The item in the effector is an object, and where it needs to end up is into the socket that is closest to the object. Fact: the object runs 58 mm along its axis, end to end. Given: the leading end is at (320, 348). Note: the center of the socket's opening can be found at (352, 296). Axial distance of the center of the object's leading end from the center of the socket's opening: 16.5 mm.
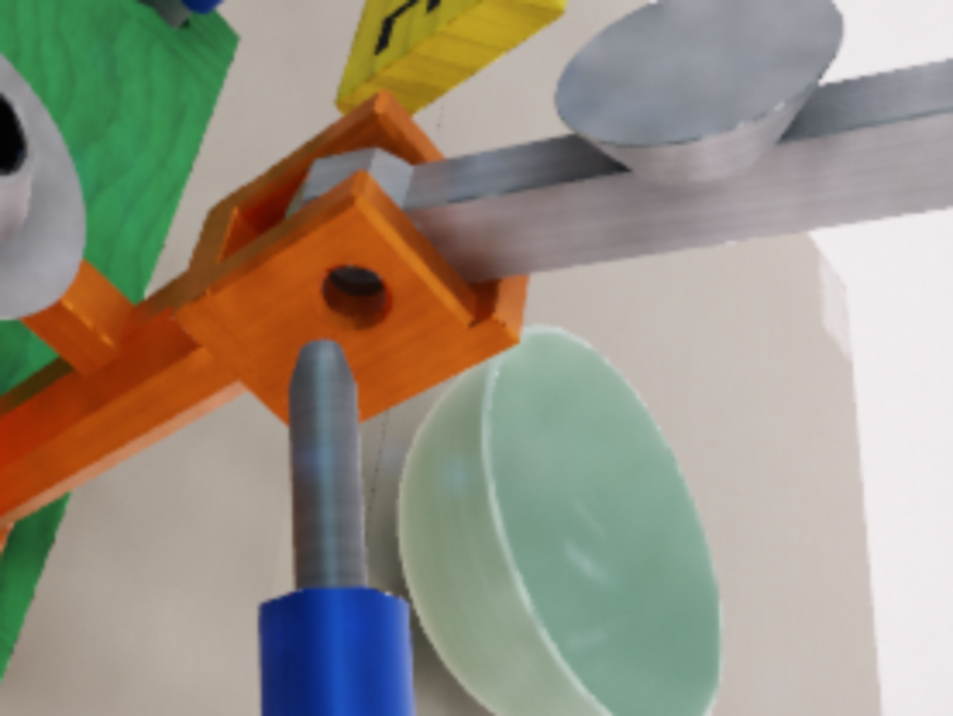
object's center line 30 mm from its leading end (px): (334, 676)
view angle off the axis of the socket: 41.6 deg
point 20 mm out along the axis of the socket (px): (314, 442)
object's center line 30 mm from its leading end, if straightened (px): (246, 621)
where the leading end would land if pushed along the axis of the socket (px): (353, 228)
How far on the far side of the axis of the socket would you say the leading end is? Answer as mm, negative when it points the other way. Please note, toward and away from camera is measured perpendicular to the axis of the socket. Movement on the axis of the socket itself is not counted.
-8.1
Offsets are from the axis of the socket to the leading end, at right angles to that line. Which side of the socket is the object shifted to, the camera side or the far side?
The camera side, 8.1 mm.
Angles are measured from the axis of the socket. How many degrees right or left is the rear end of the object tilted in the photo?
15.3° right.
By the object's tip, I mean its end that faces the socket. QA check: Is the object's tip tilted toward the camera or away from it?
The tip is tilted 14.9° toward the camera.
